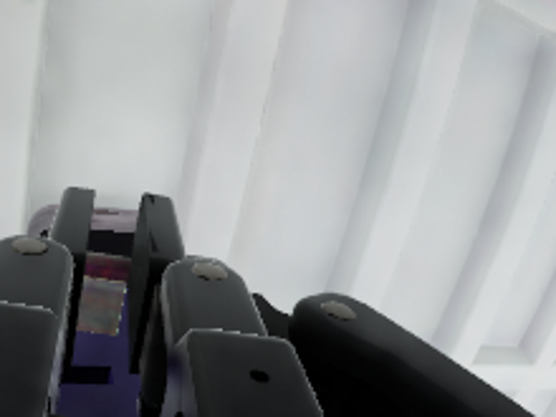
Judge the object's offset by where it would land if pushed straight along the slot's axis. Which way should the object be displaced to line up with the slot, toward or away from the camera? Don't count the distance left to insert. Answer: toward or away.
toward
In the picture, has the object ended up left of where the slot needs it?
No
